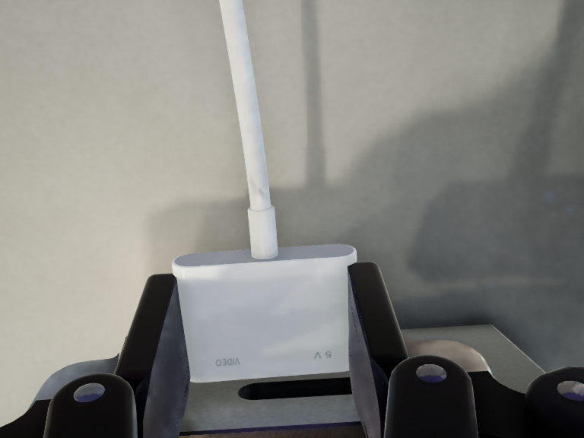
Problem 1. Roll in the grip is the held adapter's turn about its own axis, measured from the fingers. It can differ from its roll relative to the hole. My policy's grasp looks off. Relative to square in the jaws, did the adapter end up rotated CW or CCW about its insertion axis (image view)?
CCW
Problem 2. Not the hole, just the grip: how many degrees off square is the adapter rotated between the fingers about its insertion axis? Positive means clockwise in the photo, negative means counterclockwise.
-3°
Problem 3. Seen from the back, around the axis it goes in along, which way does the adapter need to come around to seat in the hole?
Clockwise
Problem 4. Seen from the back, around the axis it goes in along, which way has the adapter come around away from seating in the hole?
Counterclockwise
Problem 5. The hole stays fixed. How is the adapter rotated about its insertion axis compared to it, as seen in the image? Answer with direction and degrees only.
counterclockwise 4 degrees
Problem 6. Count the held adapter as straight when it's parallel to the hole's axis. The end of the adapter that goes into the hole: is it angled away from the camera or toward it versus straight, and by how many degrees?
Away from the camera, 11°
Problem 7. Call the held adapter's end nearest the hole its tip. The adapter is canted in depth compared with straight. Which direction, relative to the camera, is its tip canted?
Away from the camera
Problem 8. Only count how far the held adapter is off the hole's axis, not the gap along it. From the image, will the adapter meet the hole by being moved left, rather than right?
No
